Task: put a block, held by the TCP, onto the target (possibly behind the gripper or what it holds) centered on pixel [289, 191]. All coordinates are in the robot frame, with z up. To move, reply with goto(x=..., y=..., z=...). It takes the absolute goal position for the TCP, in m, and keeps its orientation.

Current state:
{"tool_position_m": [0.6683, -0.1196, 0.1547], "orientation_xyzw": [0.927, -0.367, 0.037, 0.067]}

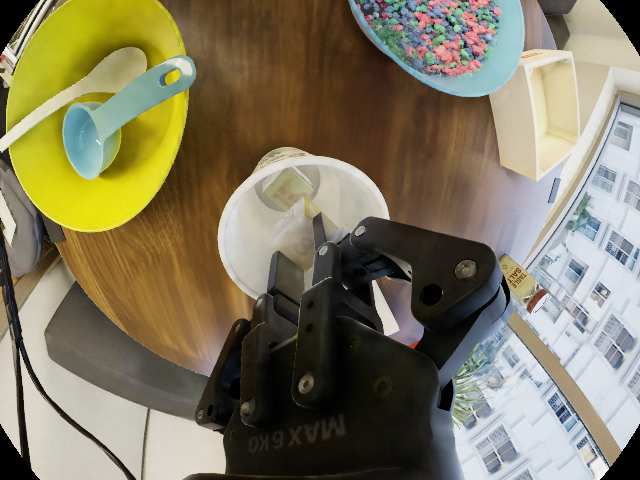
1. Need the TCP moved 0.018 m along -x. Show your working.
Now at [0.6683, -0.1196, 0.1547]
Move by [-0.0180, 0.0000, 0.0000]
x: 0.6683 - 0.0180 = 0.6503
y: -0.1196 + 0.0000 = -0.1196
z: 0.1547 + 0.0000 = 0.1547
Answer: goto(x=0.6503, y=-0.1196, z=0.1547)
